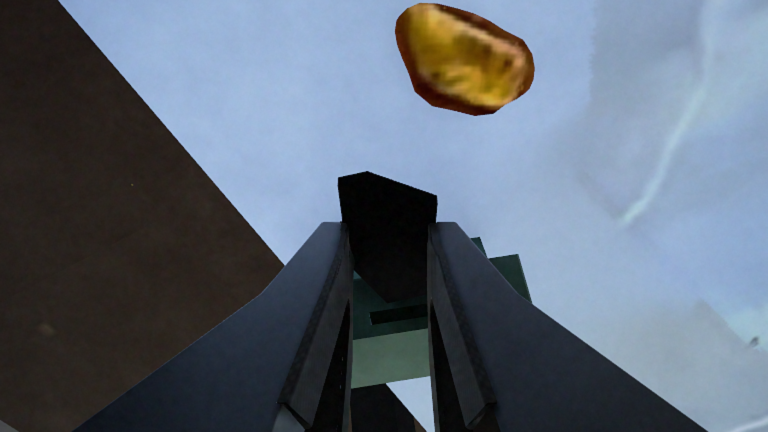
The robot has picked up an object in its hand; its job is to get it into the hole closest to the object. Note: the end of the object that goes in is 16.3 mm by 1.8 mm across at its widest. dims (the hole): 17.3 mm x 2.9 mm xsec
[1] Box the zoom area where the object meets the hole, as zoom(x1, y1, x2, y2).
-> zoom(280, 120, 530, 370)
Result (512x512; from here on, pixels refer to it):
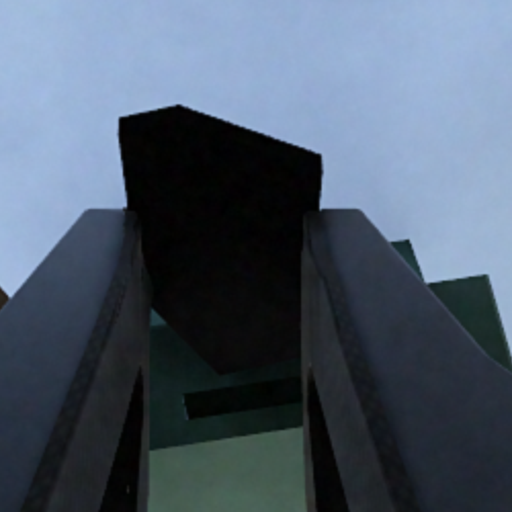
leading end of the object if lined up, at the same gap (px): (267, 381)
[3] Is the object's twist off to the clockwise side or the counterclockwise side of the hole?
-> clockwise
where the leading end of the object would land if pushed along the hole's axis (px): (248, 378)
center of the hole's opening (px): (268, 394)
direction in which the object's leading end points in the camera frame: [0.15, 0.63, 0.76]
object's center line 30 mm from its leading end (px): (198, 173)
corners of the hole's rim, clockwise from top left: (182, 394), (349, 368), (354, 393), (185, 420)
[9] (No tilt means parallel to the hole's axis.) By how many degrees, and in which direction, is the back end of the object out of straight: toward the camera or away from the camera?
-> 8°, away from the camera
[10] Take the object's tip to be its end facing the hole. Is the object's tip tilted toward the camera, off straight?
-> Yes.
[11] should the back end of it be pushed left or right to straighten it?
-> right
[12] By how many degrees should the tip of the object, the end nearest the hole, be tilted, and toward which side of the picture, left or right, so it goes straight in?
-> 4° to the left
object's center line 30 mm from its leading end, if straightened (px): (227, 210)
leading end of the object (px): (246, 365)
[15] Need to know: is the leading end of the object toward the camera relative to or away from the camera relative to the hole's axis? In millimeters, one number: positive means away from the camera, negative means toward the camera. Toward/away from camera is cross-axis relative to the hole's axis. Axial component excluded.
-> 2.0
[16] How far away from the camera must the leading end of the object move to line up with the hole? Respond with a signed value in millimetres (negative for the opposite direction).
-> -2.0
